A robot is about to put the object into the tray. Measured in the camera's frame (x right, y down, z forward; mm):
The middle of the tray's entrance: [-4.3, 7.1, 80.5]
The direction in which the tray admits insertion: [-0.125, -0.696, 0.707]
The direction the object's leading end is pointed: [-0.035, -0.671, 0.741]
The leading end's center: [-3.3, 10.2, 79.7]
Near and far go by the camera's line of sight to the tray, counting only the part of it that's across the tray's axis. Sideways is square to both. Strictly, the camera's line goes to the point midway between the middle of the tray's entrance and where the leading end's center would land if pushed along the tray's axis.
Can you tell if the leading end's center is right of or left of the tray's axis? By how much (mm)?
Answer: right, 0.5 mm
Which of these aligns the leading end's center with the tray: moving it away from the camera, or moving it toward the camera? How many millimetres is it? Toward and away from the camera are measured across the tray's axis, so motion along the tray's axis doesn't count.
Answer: toward, 1.7 mm
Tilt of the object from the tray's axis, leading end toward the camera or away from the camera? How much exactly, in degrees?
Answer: away, 3°
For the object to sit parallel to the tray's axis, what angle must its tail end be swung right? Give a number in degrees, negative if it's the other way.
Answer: 5
